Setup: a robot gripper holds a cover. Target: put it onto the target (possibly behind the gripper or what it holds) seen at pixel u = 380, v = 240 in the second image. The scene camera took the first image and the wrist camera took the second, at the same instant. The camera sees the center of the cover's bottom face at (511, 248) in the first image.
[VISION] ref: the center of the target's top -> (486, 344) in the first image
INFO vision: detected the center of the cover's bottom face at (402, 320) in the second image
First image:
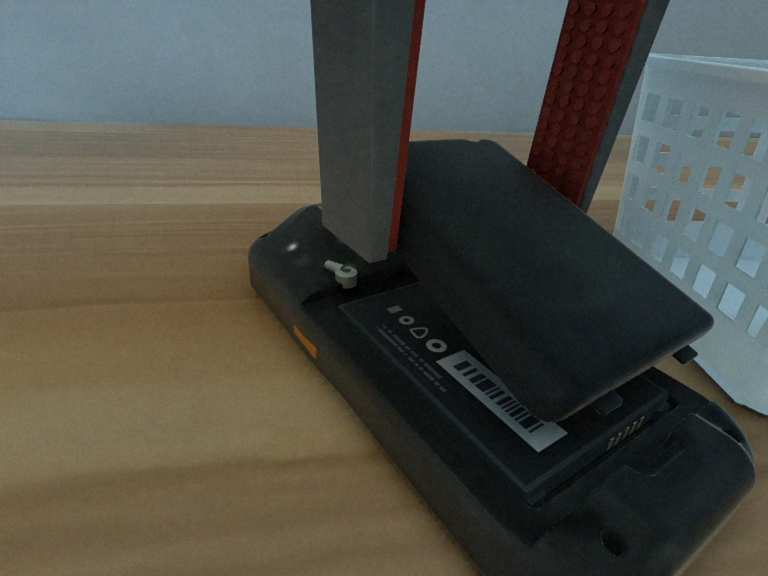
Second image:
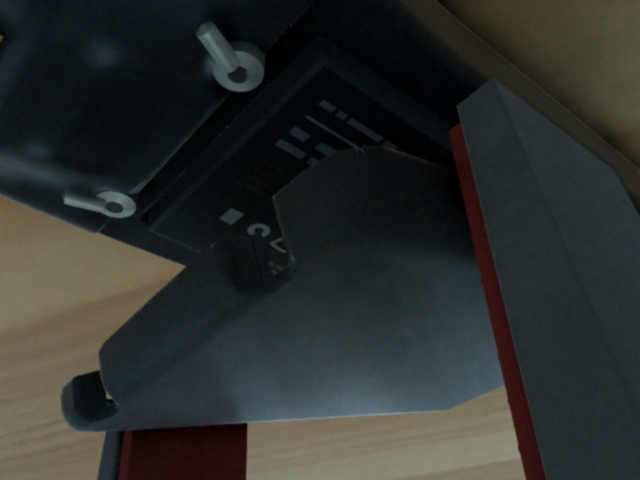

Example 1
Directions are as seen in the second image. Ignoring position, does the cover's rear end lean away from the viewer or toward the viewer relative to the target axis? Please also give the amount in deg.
11° away

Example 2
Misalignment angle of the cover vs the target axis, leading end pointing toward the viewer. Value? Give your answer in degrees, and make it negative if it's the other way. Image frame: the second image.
11

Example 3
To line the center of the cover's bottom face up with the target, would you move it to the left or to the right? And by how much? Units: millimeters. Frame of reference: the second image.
2.7 mm left

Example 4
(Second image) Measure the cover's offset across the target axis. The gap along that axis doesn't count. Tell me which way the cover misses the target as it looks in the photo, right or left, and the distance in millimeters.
Right, 2.7 millimeters

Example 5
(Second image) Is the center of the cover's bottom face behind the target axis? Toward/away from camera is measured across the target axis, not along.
no

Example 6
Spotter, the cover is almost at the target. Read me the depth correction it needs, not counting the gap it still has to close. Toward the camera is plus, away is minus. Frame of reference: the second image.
-10.6 mm
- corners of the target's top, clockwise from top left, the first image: (334, 304), (466, 266), (674, 392), (527, 496)
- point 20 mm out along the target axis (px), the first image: (500, 279)
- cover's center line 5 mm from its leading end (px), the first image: (520, 233)
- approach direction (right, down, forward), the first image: [-0.06, 0.86, 0.51]
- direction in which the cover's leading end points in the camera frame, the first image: [-0.25, 0.70, 0.67]
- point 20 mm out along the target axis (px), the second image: (386, 331)
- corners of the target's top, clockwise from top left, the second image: (141, 231), (321, 53), (608, 249), (413, 348)
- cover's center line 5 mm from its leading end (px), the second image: (412, 350)
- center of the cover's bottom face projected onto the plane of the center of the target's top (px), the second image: (391, 204)
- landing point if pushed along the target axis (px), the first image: (495, 323)

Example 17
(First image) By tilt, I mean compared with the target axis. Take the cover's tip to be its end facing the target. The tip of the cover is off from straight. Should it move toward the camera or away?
toward

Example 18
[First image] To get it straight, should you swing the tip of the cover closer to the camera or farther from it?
closer
